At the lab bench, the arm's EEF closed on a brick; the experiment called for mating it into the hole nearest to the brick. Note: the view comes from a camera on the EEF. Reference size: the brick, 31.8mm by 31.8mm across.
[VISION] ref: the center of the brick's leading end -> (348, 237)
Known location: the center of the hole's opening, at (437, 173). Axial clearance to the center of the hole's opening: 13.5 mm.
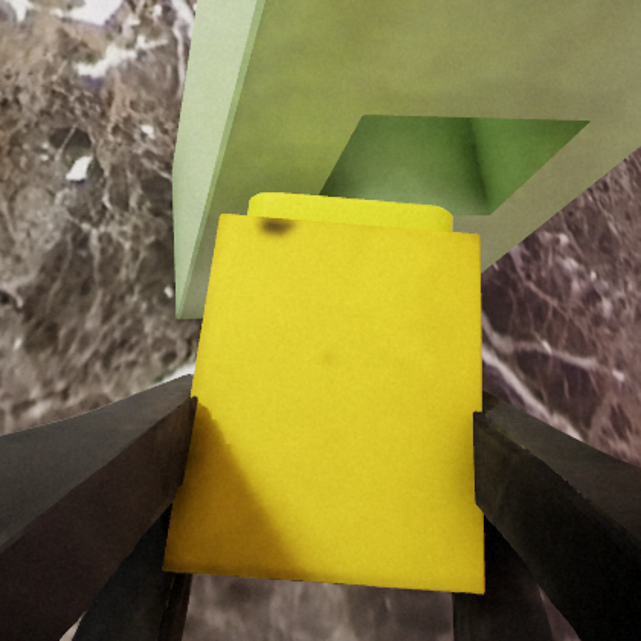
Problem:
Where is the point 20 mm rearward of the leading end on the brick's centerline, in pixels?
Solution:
(337, 379)

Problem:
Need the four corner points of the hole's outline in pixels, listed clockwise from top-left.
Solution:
(362, 114), (591, 120), (490, 215), (305, 218)

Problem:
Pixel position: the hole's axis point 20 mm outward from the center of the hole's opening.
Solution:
(460, 289)

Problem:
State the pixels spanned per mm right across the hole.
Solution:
6.1

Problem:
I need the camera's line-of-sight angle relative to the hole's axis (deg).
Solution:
66.1°

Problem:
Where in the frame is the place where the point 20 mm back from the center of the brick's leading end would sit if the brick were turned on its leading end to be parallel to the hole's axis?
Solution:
(367, 379)

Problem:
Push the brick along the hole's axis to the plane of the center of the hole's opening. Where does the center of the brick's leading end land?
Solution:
(336, 153)

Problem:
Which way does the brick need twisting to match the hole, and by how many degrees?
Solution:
Clockwise, 12.9°

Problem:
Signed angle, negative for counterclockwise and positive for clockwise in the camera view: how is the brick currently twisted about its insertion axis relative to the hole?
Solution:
-12.9°

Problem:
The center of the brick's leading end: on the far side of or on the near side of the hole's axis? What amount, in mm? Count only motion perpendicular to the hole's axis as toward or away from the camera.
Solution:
Near side, 13.5 mm

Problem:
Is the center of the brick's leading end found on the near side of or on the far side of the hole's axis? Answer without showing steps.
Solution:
Near side

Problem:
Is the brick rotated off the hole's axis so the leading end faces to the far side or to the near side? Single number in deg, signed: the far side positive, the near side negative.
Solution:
3.7

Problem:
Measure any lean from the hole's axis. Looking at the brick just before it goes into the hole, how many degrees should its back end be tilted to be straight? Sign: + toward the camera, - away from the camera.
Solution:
-3.7°

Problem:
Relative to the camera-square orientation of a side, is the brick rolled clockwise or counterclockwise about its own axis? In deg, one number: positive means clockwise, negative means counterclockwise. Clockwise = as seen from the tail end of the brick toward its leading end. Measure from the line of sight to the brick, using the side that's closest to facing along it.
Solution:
0.7
